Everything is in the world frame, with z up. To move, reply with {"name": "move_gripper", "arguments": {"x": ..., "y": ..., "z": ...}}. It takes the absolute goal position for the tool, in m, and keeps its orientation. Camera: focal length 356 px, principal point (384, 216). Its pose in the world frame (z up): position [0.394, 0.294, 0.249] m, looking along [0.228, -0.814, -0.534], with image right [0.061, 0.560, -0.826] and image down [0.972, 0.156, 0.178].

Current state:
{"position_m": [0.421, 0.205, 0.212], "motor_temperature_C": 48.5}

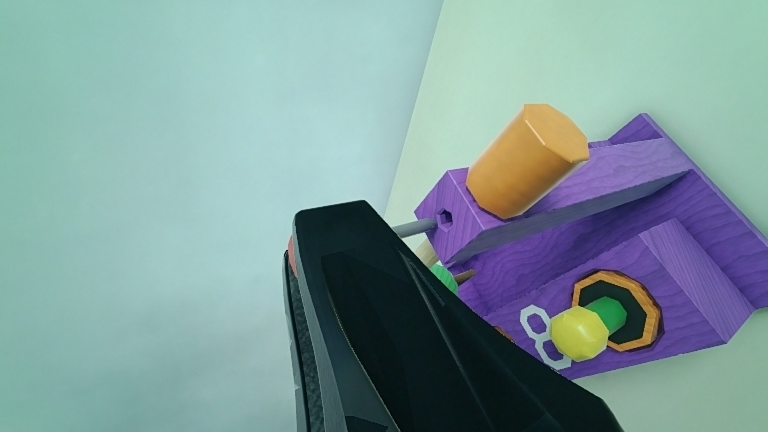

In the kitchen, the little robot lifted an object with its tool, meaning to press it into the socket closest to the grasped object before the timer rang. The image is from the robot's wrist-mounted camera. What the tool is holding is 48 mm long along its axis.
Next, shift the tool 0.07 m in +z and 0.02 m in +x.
{"name": "move_gripper", "arguments": {"x": 0.441, "y": 0.205, "z": 0.282}}
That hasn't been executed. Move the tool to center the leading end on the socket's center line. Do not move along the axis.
{"name": "move_gripper", "arguments": {"x": 0.419, "y": 0.209, "z": 0.212}}
